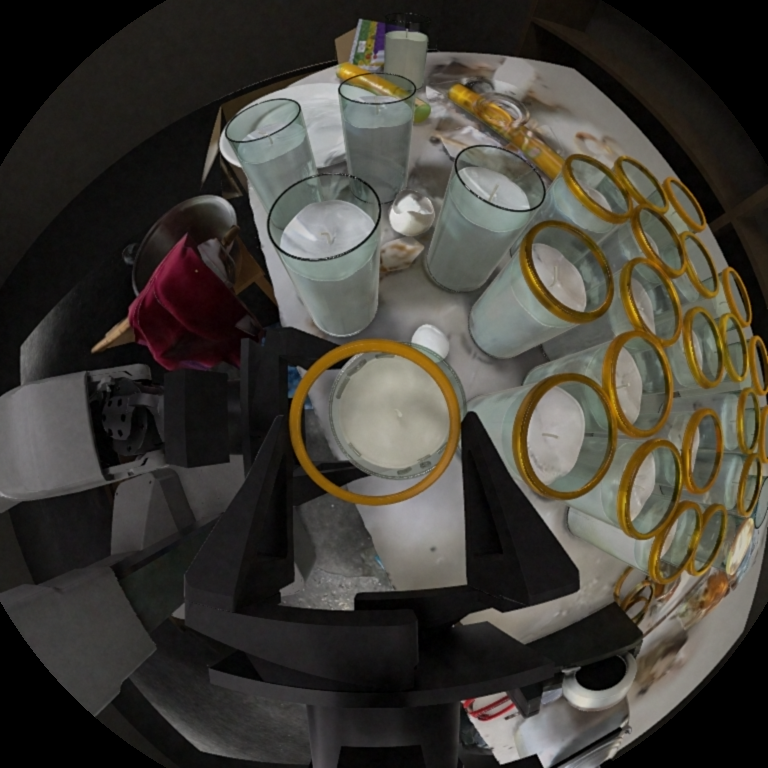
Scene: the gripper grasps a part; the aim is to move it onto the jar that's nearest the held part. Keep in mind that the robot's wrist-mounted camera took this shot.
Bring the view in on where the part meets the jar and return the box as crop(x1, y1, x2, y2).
crop(240, 270, 580, 610)
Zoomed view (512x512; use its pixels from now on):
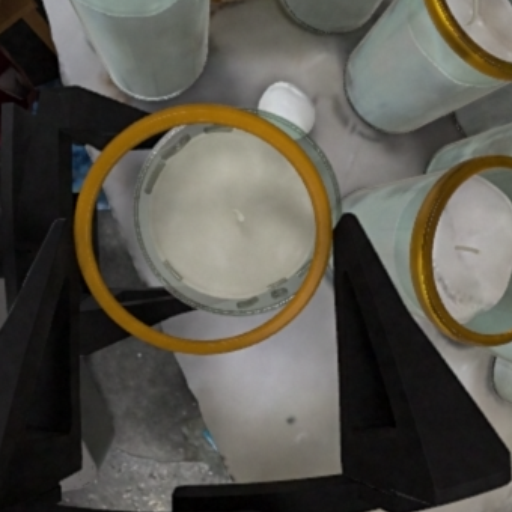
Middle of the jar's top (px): [238, 211]
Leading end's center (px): [203, 232]
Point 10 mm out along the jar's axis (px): [240, 210]
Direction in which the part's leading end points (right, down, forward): [-0.03, -0.12, 0.99]
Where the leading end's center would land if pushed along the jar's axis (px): [204, 231]
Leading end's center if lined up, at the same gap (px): [241, 210]
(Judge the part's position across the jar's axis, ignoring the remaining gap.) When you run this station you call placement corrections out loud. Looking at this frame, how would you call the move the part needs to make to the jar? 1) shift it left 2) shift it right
2
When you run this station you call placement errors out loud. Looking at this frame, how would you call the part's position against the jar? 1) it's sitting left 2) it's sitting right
1
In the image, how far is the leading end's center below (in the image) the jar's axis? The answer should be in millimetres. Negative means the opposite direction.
6.5
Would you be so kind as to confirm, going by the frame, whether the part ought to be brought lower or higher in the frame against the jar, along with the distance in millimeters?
Higher, 6.5 mm
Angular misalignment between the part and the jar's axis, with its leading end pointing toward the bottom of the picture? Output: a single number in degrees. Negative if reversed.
-13
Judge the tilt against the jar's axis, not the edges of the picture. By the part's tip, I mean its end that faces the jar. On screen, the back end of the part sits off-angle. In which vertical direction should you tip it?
Up
